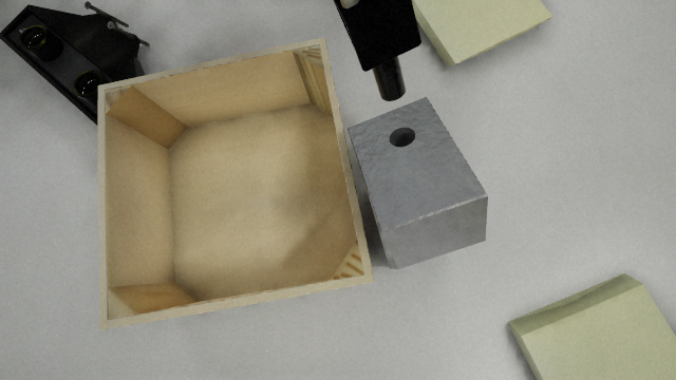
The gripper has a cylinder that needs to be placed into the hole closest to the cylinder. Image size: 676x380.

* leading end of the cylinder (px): [393, 92]
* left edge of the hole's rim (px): [389, 140]
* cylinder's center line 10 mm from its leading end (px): [387, 72]
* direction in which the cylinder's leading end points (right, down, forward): [0.34, 0.55, 0.76]
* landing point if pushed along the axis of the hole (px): [400, 121]
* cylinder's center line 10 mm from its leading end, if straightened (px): [388, 72]
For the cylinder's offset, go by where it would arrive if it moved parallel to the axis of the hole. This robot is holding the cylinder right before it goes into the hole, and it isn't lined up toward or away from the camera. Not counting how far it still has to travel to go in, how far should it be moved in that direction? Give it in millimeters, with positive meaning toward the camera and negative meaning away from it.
+9.9 mm
